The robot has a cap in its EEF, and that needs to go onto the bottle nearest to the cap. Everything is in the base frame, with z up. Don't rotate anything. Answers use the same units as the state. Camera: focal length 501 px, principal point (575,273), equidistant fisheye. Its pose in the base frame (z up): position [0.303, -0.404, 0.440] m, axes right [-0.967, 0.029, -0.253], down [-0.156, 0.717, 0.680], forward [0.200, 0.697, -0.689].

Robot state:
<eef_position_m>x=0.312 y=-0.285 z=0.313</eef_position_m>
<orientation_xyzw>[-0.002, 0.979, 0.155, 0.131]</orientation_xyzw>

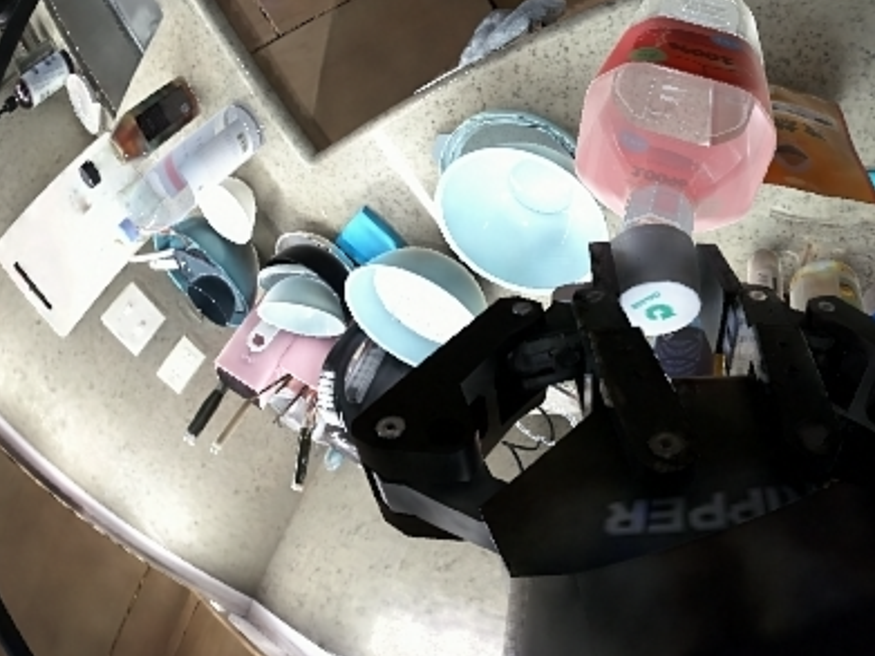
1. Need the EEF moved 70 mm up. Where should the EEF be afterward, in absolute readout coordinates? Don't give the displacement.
x=0.312 y=-0.285 z=0.383
